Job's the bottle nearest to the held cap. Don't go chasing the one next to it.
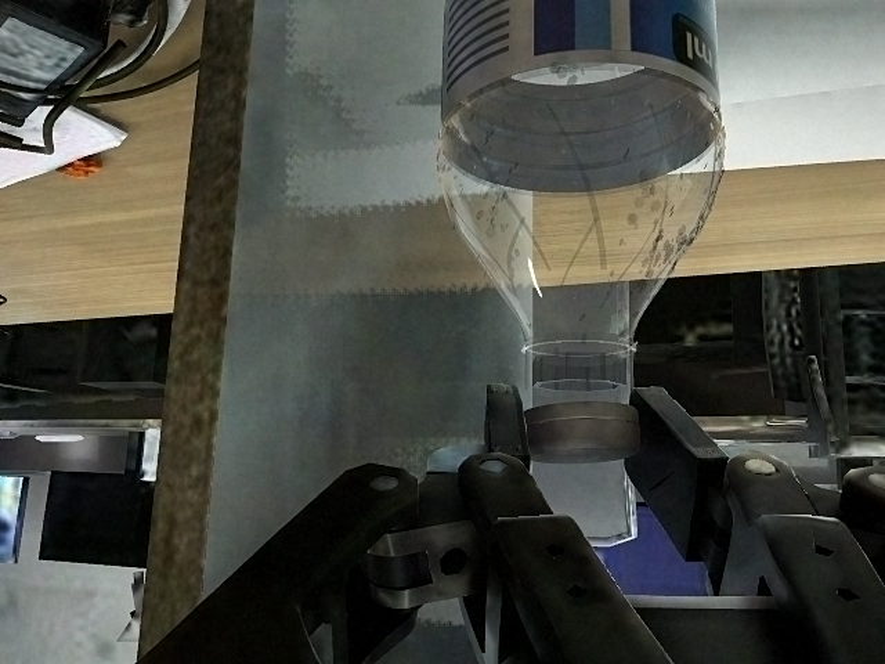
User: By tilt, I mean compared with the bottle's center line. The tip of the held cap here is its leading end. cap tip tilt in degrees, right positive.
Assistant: -3

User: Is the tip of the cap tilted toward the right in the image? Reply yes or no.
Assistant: no

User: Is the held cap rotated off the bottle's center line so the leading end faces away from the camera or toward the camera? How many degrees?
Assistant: away, 5 degrees

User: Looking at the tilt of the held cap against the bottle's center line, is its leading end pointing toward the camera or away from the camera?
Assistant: away

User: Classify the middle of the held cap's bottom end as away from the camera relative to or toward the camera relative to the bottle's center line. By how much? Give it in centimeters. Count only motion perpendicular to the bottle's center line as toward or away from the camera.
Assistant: Hard to tell from this view: somewhere between 0.30 cm toward and 0.70 cm away. I'd look again from closer, or from another side.
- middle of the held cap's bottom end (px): (577, 413)
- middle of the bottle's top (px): (578, 386)
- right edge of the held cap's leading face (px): (637, 410)
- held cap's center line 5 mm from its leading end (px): (578, 436)
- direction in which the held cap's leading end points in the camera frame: [-0.01, -0.95, 0.31]
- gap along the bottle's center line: 0.61 cm
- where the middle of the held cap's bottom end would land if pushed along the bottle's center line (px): (576, 386)
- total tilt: 6 degrees
